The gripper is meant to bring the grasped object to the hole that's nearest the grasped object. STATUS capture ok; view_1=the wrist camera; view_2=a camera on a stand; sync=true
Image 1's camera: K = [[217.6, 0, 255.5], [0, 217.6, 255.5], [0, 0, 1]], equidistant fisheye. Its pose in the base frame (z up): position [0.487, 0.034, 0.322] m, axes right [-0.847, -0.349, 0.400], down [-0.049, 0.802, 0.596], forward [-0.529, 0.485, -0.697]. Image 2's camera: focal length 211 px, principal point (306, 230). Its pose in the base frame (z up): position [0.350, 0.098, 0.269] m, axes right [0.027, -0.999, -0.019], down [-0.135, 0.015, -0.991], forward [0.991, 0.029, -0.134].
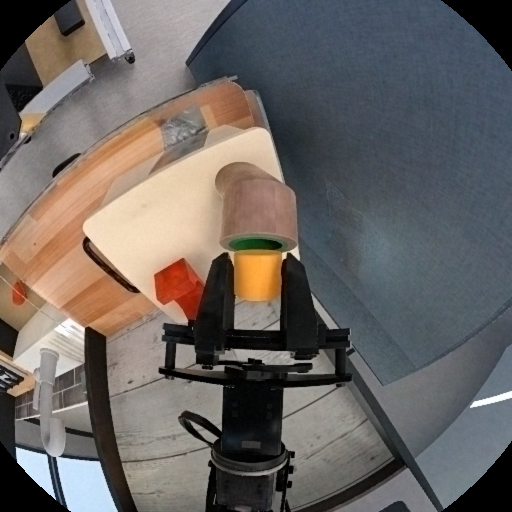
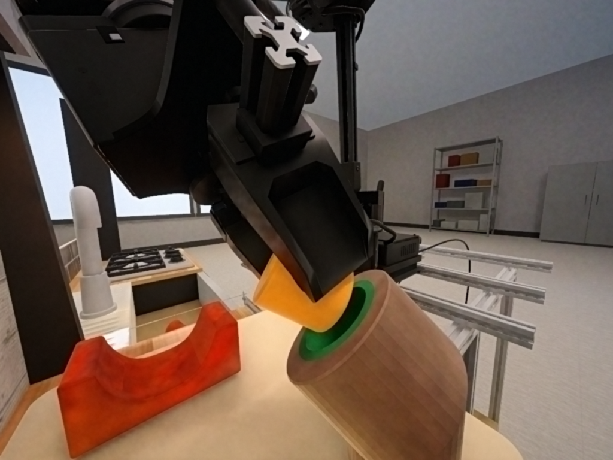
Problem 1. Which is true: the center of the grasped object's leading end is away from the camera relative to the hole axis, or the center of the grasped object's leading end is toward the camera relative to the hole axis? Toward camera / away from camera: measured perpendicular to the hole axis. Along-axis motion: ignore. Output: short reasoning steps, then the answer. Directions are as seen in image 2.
Image 2: leading end at (332, 296), hole at (334, 316)
Image 1: leading end at (257, 251), hole at (258, 245)
Let g be the gap along the axis, d the offset away from image 2's camera, and s the offset to the right in image 2
s ≈ 4.5 mm
In image 2 it looks 5.0 mm out along the axis: 0.94 g + 0.35 d - 0.01 s = 5.0
In image 1 it looks -0.3 mm across the axis (right is positive): -0.96 d + 0.29 s = -0.3
Solving: g = 4.7 mm, d = 1.7 mm
Answer: Away
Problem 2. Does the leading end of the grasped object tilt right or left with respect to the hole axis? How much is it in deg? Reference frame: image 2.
Right, 20°
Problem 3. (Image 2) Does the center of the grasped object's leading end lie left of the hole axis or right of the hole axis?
Right
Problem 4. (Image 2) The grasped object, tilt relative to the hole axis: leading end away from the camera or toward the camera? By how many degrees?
Away, 7°
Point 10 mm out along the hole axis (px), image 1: (258, 262)
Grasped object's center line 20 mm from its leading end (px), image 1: (257, 285)
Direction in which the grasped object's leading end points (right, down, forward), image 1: [0.00, -0.99, -0.14]
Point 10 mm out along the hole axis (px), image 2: (314, 295)
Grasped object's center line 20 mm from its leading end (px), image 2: (282, 272)
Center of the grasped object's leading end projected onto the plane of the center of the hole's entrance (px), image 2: (342, 305)
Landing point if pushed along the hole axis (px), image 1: (258, 243)
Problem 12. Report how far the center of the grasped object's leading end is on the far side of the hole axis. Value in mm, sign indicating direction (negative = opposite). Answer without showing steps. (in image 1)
-4.8
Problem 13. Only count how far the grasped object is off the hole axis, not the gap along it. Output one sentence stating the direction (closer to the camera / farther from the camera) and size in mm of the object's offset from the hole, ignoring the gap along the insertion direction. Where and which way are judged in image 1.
The object is 4.8 mm closer to the camera.
